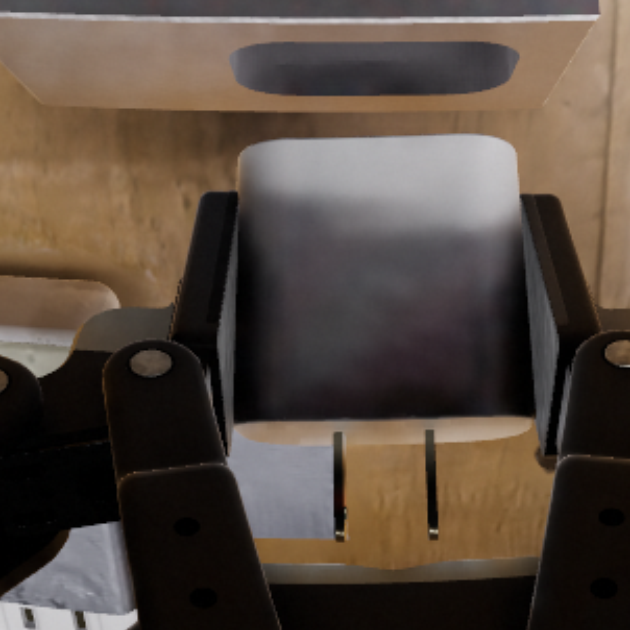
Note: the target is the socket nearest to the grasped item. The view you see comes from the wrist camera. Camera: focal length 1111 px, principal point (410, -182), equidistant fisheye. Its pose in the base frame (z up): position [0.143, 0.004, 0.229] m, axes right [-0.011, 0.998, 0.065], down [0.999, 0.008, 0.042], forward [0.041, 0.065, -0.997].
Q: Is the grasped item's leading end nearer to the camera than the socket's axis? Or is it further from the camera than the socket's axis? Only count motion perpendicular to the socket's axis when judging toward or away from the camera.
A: further
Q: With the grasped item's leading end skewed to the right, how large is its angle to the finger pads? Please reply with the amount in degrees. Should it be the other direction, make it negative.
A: 0
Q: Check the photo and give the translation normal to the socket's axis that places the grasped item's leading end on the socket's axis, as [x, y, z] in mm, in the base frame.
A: [-3.4, -0.6, 5.5]
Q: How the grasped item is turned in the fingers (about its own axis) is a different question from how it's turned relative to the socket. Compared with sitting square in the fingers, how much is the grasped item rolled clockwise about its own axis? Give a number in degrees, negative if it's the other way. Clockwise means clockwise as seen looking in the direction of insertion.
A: -4
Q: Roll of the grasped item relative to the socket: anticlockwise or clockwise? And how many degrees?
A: anticlockwise, 3 degrees
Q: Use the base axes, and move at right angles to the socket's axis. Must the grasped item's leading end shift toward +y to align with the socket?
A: no
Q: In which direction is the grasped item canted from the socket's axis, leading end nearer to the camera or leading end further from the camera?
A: further
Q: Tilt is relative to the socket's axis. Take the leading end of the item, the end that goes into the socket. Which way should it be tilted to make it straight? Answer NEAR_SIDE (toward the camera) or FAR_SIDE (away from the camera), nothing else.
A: NEAR_SIDE
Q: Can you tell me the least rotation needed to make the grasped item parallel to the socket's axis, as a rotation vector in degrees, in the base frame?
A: [0, 10, 0]
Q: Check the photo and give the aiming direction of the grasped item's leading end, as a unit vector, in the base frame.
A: [-0.75, 0.00, -0.67]
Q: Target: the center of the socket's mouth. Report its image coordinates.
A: (373, 71)
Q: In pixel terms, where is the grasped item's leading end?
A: (377, 168)
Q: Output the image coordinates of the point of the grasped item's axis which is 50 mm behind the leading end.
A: (385, 488)
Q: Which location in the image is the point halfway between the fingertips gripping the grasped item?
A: (377, 241)
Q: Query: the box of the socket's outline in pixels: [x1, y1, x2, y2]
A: [230, 41, 519, 95]
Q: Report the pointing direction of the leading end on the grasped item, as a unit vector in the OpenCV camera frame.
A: [-0.03, -0.77, 0.63]
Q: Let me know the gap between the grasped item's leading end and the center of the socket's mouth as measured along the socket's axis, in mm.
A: 14.2 mm
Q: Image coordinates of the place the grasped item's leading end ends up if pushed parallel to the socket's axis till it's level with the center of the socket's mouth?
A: (376, 82)
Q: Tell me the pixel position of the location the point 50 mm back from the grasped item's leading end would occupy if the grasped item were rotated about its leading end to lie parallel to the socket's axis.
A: (384, 488)
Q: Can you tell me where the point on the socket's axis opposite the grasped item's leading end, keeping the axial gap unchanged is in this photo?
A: (375, 160)
